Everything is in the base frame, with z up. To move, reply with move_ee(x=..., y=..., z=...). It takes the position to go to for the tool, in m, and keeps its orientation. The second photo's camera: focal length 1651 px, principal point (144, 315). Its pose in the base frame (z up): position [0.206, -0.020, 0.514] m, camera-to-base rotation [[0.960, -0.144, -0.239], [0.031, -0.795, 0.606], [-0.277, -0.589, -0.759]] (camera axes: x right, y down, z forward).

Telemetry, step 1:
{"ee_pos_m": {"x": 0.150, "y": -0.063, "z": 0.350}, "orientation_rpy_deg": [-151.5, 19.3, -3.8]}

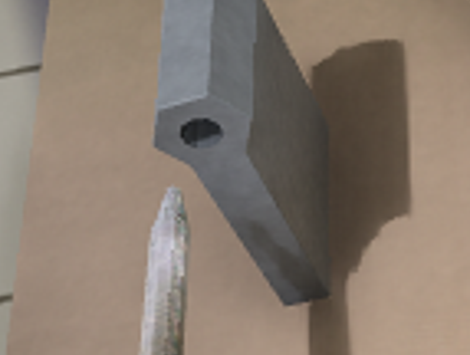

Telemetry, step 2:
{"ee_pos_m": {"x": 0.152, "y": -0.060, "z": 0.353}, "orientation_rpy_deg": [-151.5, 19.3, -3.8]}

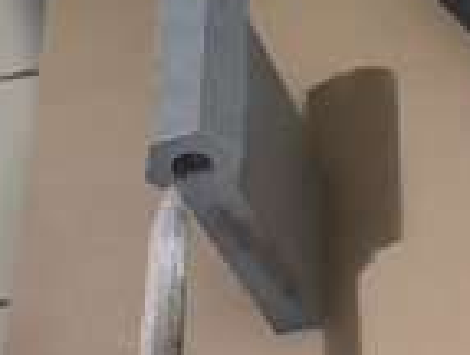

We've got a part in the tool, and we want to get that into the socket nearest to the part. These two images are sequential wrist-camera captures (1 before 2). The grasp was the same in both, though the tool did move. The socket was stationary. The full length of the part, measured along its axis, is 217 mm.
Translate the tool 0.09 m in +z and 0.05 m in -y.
move_ee(x=0.152, y=-0.110, z=0.443)
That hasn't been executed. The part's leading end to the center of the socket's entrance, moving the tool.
move_ee(x=0.155, y=-0.056, z=0.352)
